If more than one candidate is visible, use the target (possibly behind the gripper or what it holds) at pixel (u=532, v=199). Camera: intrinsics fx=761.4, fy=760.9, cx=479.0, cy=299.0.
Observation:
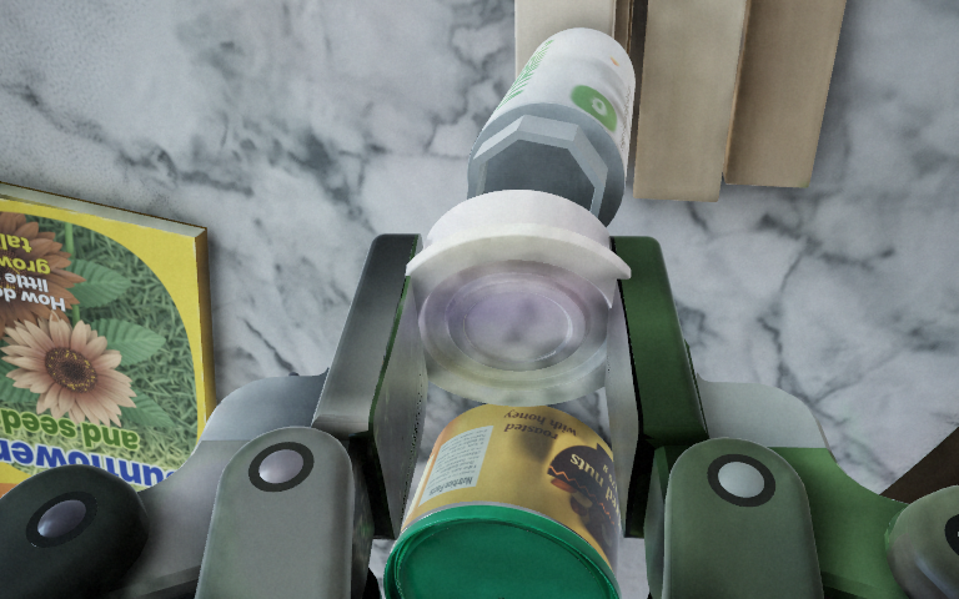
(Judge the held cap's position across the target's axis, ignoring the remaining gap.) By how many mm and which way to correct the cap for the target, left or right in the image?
1.5 mm left
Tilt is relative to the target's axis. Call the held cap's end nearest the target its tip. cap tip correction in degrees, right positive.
12
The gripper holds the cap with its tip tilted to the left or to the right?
The tip is tilted to the left.
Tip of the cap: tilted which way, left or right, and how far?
12° to the left
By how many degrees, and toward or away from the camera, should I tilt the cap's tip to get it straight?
14 degrees, away from the camera.
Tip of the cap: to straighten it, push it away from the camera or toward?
Away
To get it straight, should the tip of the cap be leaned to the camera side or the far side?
Lean it 14° to the far side.
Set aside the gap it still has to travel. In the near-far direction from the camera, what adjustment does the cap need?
Move it nearer the camera.
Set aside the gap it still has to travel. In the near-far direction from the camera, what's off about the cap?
It's too far from the camera.
